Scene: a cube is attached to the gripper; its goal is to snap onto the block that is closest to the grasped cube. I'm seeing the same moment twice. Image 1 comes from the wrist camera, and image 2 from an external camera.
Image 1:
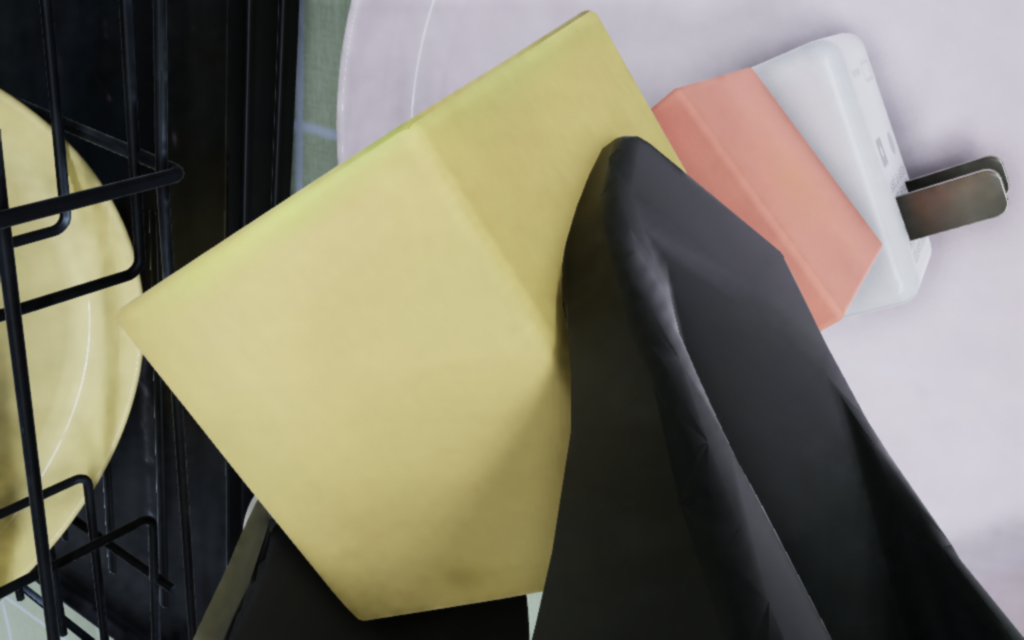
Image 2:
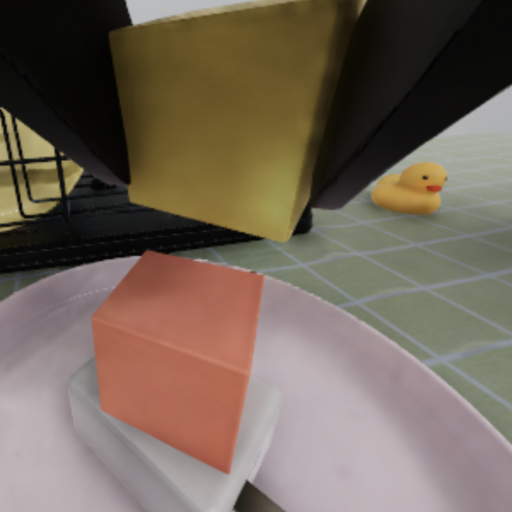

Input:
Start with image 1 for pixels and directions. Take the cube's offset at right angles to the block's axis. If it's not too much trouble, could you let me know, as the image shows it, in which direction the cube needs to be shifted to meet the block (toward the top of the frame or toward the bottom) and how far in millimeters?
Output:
Toward the bottom of the frame, 12.0 mm
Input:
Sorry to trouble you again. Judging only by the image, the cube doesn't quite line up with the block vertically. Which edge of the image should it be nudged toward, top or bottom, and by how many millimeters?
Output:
Bottom, 12.0 mm
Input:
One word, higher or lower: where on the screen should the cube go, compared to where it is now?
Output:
lower
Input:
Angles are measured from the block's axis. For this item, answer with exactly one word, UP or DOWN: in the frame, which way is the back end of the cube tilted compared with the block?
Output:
DOWN
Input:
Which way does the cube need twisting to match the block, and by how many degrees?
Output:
Counterclockwise, 11.4°
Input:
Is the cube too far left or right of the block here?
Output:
left
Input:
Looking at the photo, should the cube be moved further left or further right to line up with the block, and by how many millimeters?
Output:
Further right, 2.7 mm
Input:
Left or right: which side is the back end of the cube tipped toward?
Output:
Right
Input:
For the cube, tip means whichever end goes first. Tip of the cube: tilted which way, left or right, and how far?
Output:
7.0° to the left
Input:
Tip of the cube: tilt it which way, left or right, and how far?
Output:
7.0° to the right
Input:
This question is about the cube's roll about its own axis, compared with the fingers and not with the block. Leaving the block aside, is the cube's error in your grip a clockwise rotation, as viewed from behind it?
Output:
Yes
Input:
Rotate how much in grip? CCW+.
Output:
+11.3°
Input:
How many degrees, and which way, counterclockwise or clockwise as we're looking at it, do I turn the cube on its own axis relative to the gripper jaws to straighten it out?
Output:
11.3 degrees counterclockwise
